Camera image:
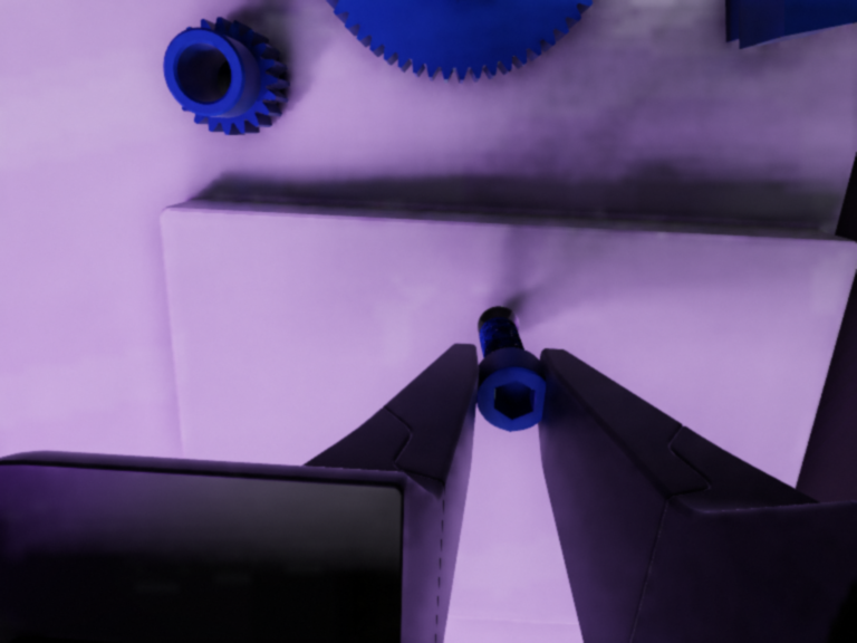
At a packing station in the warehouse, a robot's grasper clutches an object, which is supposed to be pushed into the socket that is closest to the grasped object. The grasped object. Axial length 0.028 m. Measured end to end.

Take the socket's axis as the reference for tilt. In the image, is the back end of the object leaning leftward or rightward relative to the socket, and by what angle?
Leftward, 2°
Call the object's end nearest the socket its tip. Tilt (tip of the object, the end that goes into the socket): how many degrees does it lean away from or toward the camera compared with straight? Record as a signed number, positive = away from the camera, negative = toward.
-4°
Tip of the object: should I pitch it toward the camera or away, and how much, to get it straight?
Away, 4°
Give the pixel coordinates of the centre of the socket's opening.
(498, 325)
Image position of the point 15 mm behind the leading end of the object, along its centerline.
(502, 365)
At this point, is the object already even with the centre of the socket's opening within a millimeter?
No
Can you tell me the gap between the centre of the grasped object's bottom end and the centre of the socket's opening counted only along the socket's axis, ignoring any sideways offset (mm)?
5
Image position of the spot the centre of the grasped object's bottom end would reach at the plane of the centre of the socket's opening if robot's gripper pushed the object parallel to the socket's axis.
(496, 326)
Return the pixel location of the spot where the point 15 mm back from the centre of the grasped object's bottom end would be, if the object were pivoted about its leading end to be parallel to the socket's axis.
(504, 359)
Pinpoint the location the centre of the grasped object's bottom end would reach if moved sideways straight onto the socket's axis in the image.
(500, 333)
